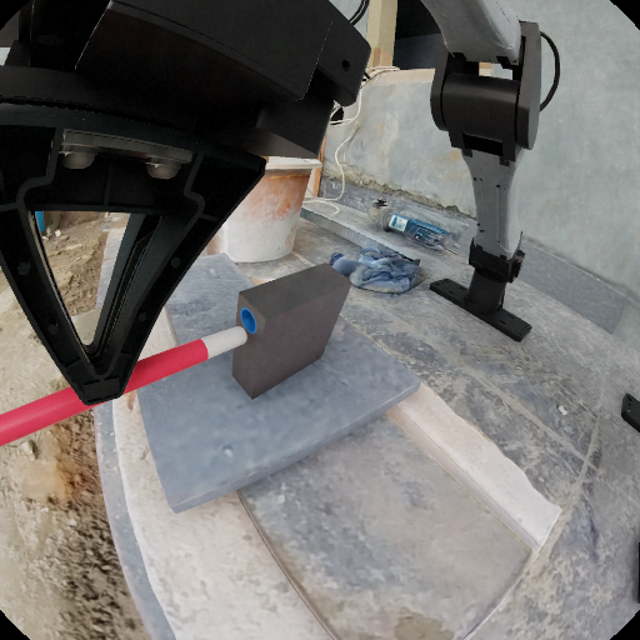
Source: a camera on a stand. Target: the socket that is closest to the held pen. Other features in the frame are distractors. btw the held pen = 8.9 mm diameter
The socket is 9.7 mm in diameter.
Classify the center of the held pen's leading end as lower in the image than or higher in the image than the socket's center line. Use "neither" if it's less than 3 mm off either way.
lower

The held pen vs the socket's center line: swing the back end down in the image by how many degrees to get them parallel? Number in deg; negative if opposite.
3

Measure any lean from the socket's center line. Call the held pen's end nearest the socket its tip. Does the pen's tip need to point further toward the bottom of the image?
No

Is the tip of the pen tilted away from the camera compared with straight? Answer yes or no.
yes

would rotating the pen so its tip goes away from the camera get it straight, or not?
no
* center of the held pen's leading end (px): (242, 334)
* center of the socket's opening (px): (248, 320)
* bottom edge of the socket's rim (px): (253, 331)
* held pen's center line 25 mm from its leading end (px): (191, 353)
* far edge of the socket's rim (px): (243, 322)
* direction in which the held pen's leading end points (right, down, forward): [0.61, -0.26, 0.75]
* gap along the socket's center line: 3 mm
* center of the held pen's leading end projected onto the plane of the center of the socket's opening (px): (248, 331)
